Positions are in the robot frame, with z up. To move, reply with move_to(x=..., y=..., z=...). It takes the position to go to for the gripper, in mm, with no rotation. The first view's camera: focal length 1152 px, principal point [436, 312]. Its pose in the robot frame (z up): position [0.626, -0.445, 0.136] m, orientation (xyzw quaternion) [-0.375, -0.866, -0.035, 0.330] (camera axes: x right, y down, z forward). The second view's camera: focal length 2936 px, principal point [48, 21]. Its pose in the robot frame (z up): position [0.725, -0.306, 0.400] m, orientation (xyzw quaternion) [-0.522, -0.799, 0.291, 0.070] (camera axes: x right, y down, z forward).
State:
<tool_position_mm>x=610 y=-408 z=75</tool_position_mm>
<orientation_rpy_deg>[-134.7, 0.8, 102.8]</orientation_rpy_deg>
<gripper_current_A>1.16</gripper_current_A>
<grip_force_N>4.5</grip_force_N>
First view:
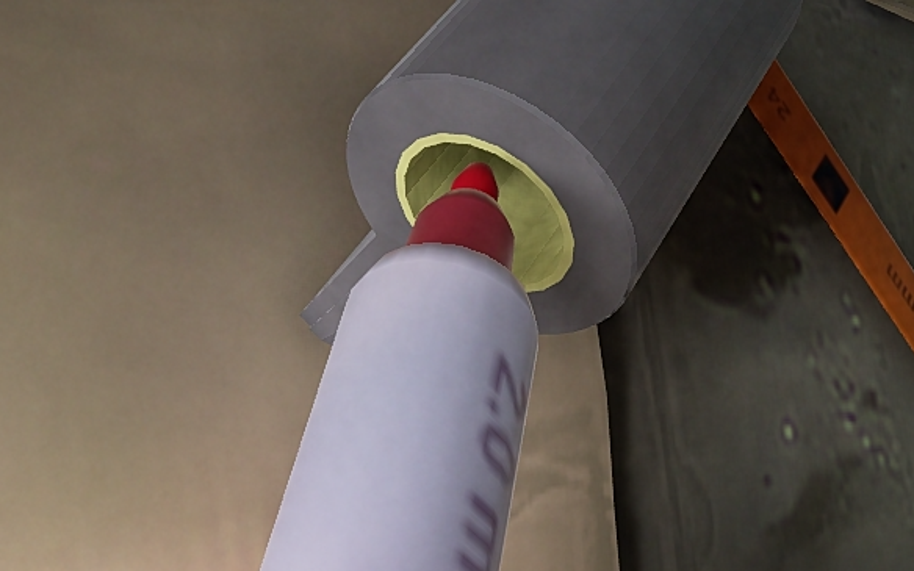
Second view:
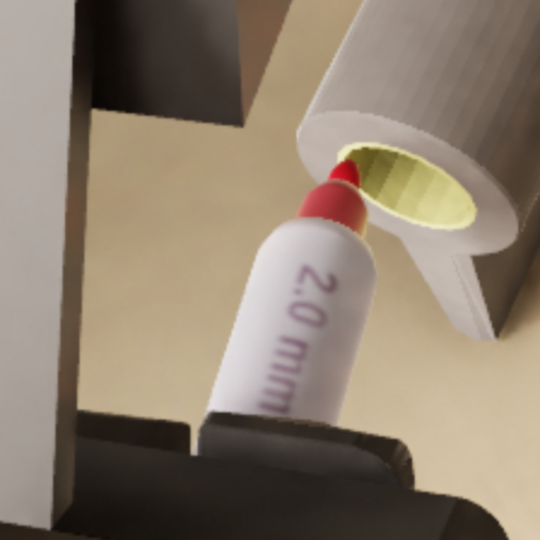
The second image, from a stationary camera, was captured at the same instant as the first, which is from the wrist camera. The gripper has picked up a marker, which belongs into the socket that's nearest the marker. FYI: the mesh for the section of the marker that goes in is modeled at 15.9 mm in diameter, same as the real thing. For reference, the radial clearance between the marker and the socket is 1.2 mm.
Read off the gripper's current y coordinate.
-408 mm

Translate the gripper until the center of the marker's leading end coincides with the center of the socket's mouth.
move_to(x=607, y=-402, z=67)

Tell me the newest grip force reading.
4.5 N
